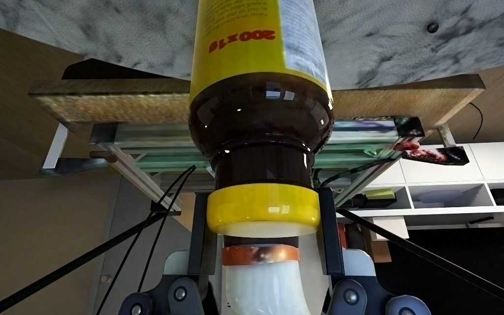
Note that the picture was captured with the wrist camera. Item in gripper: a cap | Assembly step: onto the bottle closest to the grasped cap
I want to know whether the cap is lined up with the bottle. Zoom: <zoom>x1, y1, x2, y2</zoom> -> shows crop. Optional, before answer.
<zoom>140, 105, 350, 315</zoom>
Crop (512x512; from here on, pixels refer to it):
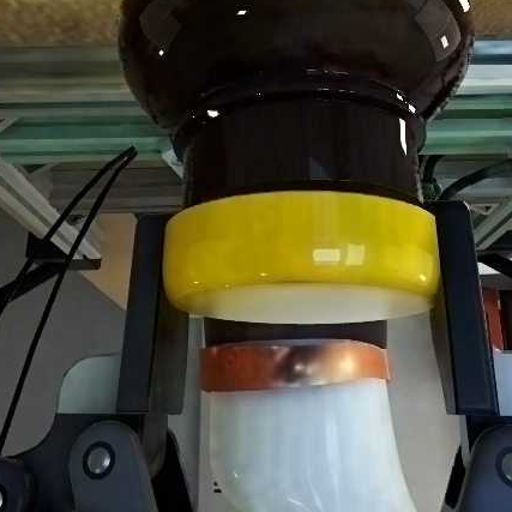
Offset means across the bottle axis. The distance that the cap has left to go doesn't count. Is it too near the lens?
No
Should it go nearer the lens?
Yes
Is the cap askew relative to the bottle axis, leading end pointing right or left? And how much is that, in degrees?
right, 2 degrees
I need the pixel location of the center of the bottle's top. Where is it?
[302, 222]
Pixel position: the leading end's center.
[302, 233]
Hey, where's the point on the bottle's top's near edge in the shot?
[300, 181]
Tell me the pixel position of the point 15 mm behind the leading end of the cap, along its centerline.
[302, 307]
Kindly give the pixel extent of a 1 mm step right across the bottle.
4.9
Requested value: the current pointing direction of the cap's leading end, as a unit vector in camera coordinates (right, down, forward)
[0.01, -0.91, 0.42]
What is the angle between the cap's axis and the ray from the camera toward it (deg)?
75 degrees
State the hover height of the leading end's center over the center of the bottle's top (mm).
1.2 mm
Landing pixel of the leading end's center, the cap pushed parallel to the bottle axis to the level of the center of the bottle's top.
[301, 228]
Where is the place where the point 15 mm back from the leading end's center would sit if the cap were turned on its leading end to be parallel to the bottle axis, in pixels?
[305, 307]
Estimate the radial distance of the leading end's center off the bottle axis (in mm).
3.9 mm
